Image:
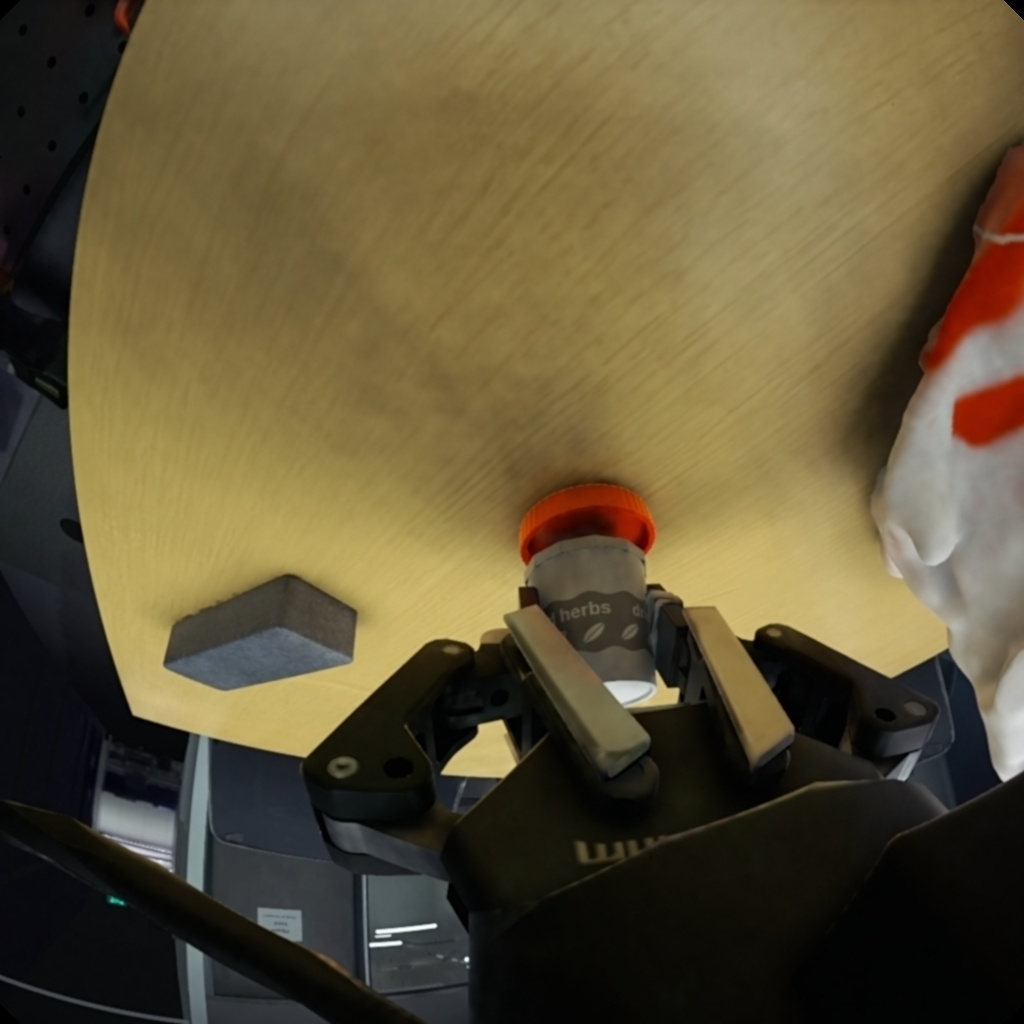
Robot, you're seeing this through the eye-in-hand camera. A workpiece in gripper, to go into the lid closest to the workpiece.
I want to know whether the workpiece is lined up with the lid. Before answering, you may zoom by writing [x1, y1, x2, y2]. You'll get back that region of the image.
[460, 420, 730, 690]
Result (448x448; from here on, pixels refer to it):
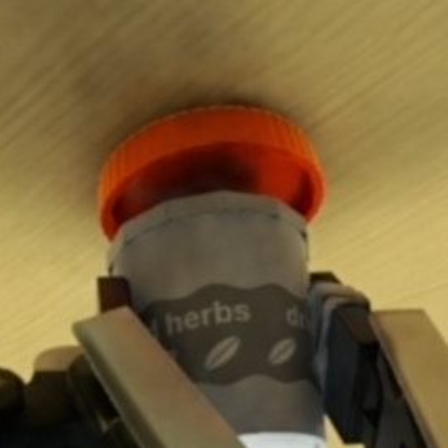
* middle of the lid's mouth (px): (213, 212)
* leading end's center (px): (208, 249)
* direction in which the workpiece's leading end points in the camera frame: [-0.04, -0.79, 0.61]
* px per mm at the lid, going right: 4.4
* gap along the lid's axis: 7.6 mm
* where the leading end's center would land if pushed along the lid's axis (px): (203, 220)
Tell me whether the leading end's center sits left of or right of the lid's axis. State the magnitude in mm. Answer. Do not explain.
left, 2.7 mm
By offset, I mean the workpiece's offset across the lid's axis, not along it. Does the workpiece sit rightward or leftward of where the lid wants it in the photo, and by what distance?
Leftward, 2.7 mm
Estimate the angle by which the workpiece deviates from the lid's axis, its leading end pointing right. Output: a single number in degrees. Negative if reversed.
1
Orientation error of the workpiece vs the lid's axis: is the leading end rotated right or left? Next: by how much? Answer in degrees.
right, 1°
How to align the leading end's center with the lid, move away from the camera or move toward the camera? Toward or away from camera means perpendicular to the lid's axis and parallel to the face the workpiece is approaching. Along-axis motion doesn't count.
toward
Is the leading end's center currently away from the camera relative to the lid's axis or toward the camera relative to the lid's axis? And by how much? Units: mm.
away, 2.9 mm
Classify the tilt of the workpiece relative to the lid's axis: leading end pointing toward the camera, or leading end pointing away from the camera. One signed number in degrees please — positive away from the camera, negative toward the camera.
0
